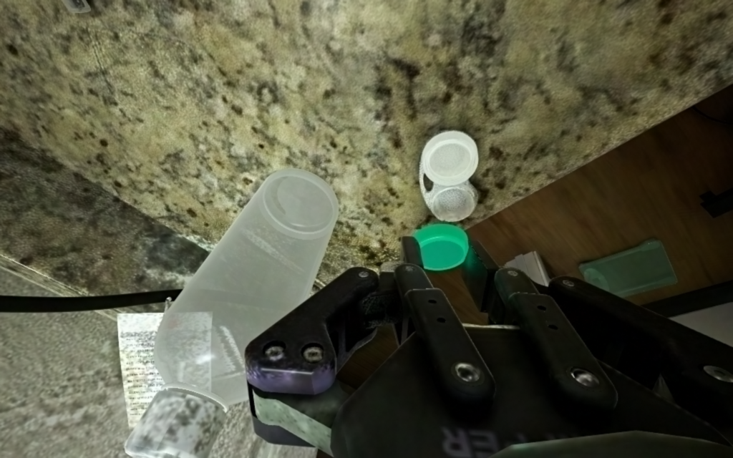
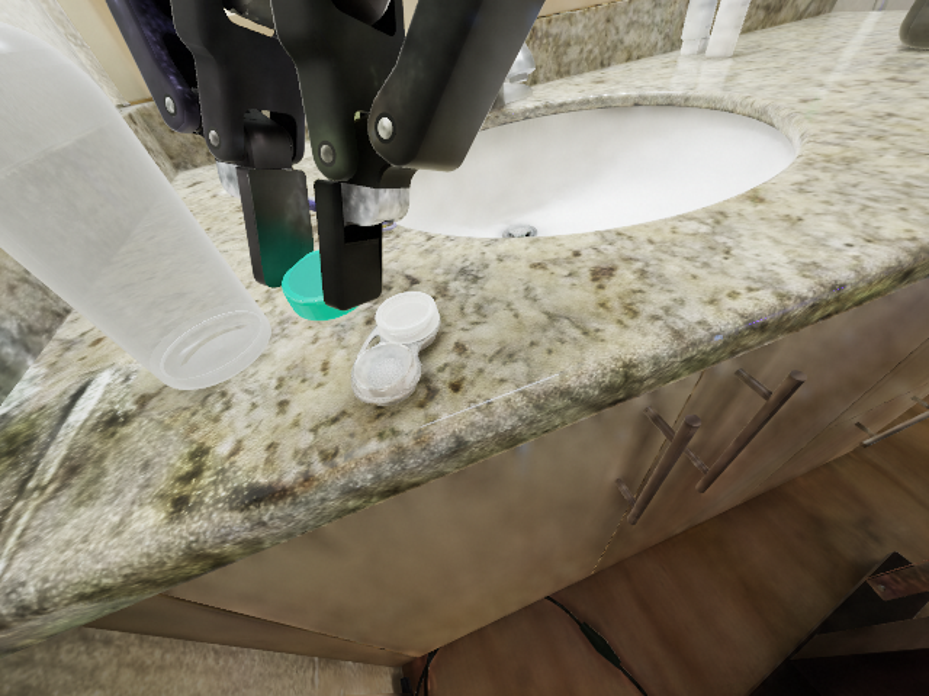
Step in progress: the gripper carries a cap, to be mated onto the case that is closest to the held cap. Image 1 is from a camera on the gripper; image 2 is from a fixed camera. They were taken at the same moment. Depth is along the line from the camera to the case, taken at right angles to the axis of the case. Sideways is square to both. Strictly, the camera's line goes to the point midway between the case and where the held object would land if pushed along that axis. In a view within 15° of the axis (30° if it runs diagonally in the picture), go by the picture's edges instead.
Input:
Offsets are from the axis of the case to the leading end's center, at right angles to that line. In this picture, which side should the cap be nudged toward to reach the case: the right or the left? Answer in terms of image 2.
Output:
It should be nudged toward the right.

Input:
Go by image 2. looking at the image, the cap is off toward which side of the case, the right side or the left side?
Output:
the left side

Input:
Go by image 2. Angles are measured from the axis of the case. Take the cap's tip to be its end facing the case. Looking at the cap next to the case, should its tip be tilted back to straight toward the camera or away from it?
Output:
Its tip should be tilted back toward the camera.

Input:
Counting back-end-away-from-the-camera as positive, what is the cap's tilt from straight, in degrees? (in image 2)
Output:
-8.2 degrees

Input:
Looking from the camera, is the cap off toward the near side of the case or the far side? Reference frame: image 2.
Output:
Far side

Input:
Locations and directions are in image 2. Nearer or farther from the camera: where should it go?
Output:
nearer
